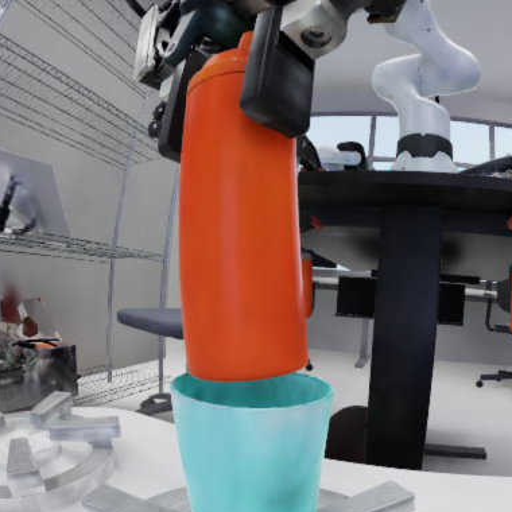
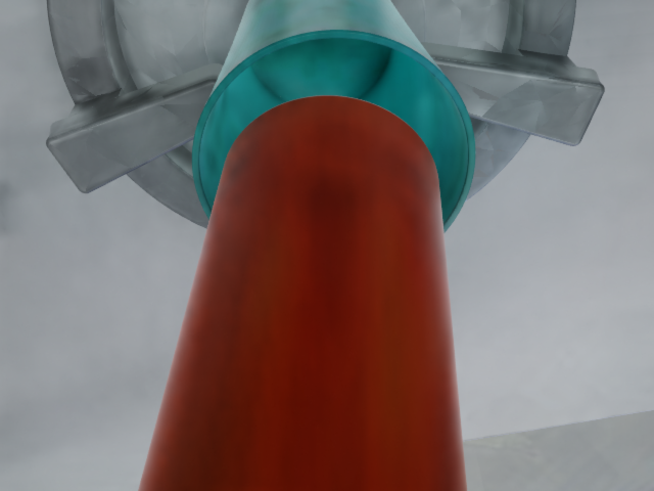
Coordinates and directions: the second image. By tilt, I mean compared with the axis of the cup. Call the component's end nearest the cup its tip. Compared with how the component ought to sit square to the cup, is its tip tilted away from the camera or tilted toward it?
Toward it
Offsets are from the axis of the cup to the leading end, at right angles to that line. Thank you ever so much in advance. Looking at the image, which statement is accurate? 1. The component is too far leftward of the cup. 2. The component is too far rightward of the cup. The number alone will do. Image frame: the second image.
1
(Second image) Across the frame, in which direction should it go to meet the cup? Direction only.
right
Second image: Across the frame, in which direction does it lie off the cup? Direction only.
left
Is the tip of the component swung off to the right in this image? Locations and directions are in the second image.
Yes.
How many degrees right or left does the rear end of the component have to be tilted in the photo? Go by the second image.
5.7° right.
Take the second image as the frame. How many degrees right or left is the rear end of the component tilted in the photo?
5.7° left.
